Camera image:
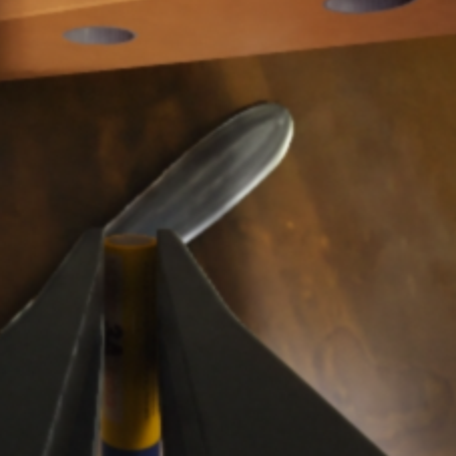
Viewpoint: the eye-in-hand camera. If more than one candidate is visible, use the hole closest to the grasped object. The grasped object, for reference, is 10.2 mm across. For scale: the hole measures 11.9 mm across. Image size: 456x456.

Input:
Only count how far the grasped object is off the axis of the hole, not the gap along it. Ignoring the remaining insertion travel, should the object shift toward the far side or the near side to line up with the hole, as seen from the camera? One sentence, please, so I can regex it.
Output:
It should shift toward the near side.
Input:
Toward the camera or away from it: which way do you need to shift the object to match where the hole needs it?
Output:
Toward
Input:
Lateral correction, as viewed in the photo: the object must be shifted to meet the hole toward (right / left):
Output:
Left
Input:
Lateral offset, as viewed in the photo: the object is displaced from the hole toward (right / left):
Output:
Right
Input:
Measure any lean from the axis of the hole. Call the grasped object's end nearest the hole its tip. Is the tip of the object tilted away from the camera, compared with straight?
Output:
No
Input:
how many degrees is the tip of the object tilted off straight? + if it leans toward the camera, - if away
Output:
+10°
